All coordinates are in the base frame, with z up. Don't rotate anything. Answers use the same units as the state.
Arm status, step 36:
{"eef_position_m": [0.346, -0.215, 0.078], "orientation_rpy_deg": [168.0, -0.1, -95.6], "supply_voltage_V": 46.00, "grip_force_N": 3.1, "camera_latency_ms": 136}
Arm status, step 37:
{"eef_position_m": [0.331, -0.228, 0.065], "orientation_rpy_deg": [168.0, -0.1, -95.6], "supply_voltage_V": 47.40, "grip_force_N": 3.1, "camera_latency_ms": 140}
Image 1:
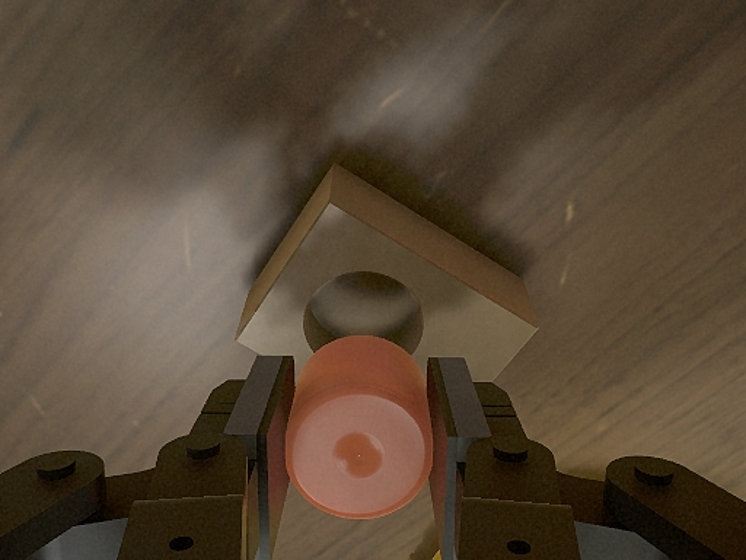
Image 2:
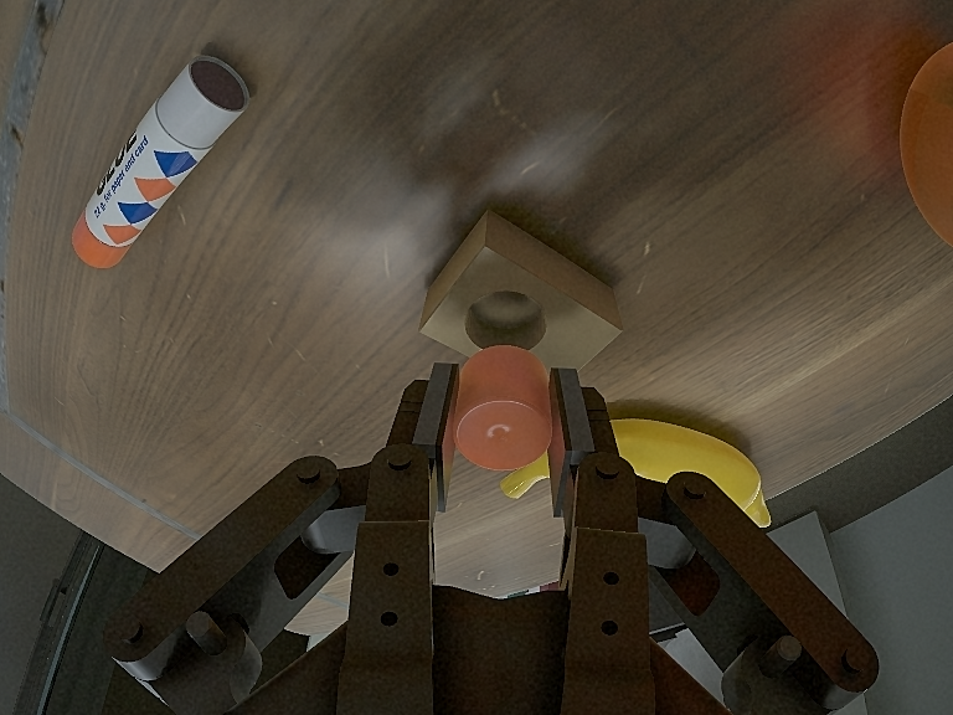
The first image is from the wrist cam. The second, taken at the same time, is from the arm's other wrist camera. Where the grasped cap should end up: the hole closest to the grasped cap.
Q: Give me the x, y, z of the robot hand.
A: [0.331, -0.228, 0.065]
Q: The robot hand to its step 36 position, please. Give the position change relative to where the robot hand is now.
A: [0.015, 0.013, 0.013]
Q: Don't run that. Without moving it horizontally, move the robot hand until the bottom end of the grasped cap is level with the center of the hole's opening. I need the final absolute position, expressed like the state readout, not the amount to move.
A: [0.331, -0.228, 0.039]
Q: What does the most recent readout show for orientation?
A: [168.0, -0.1, -95.6]
